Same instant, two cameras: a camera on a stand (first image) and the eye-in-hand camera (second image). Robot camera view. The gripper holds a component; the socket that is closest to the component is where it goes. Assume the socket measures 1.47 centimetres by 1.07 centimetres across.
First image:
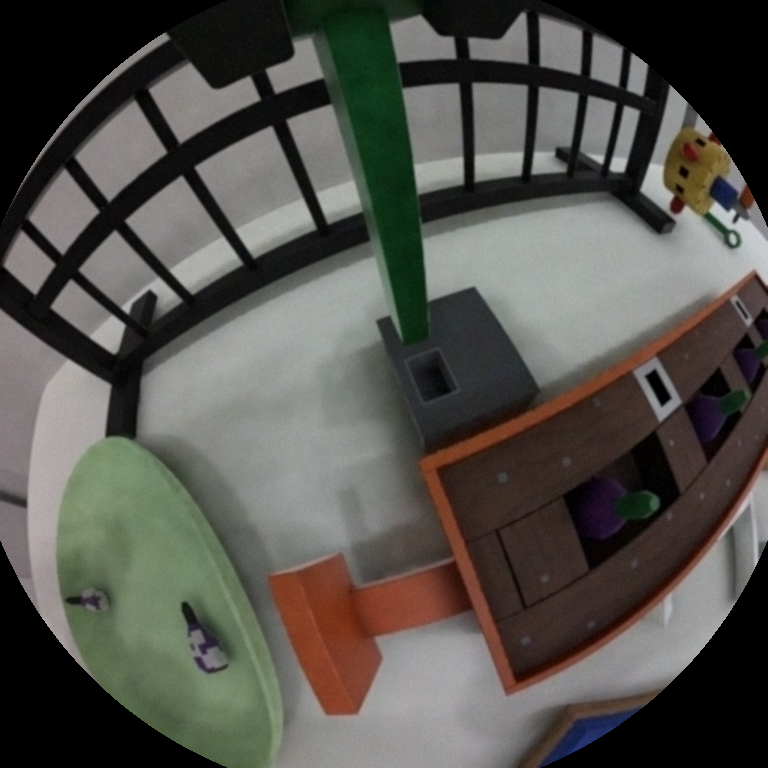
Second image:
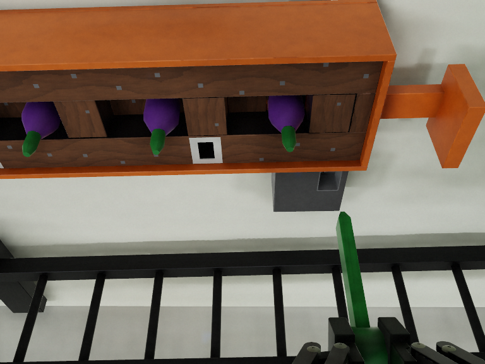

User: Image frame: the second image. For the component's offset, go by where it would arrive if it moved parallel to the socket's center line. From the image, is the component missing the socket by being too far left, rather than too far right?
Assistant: No
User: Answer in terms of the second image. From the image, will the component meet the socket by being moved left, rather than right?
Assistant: Yes
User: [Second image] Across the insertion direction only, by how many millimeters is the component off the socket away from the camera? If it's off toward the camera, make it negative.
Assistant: +2.3 mm
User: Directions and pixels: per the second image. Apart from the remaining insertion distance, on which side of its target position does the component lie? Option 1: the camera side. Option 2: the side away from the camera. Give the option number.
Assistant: 2
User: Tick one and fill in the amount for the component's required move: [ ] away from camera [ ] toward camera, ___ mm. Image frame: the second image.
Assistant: Toward camera, 2.3 mm
